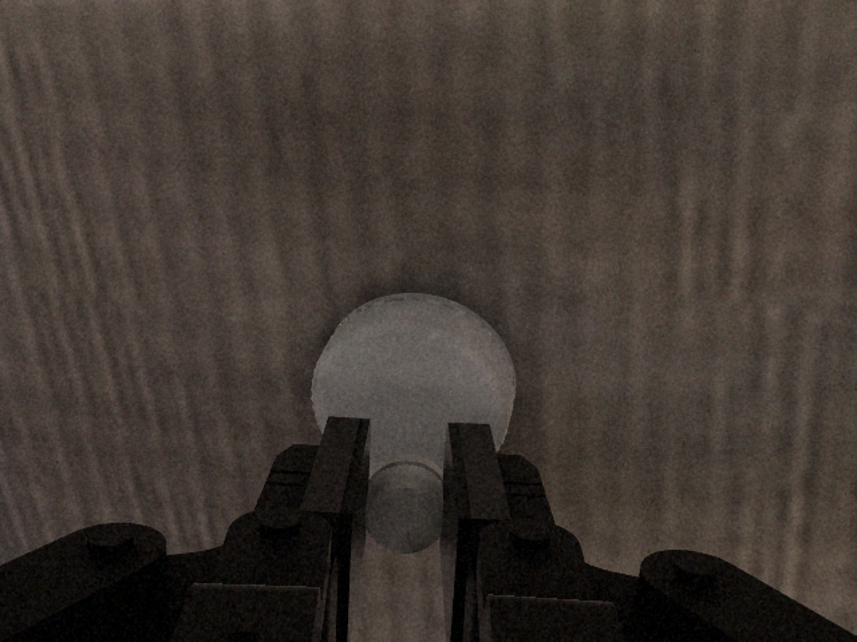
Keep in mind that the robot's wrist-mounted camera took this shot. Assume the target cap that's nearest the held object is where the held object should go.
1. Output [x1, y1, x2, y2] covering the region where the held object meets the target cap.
[150, 152, 640, 642]
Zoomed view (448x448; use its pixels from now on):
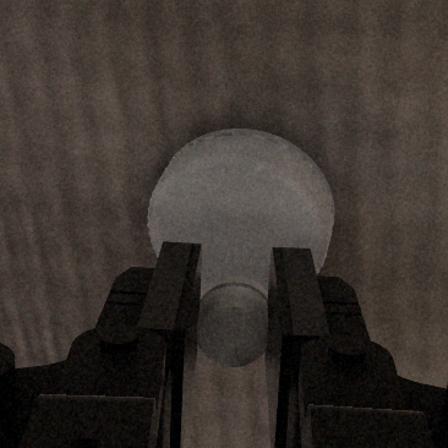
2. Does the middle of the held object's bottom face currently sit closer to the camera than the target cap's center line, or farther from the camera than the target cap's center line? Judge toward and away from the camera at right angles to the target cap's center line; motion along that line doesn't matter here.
farther
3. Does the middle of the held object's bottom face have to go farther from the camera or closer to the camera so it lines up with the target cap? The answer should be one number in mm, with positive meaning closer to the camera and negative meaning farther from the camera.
0.7
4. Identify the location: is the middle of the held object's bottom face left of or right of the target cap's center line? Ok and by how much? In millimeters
4.7 mm right
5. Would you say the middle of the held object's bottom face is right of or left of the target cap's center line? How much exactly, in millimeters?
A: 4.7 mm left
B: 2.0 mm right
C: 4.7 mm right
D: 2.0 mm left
C
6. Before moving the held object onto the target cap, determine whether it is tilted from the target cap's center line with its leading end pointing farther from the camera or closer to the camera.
farther
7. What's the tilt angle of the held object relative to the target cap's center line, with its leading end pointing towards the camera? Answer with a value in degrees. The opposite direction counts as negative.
-12
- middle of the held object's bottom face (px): x=234, y=310
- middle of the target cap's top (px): x=234, y=238
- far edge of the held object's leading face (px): x=223, y=342
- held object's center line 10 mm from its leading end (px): x=232, y=336
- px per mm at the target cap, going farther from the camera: 4.0
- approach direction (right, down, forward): [0.18, -0.45, 0.87]
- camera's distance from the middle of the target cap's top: 18.6 cm
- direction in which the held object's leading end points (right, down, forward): [0.01, -0.30, 0.95]
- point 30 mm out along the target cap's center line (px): x=200, y=328
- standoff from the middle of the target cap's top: 21.0 mm
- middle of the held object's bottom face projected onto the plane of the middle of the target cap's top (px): x=255, y=248
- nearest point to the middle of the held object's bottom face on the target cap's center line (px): x=211, y=298
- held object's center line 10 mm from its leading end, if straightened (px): x=223, y=344
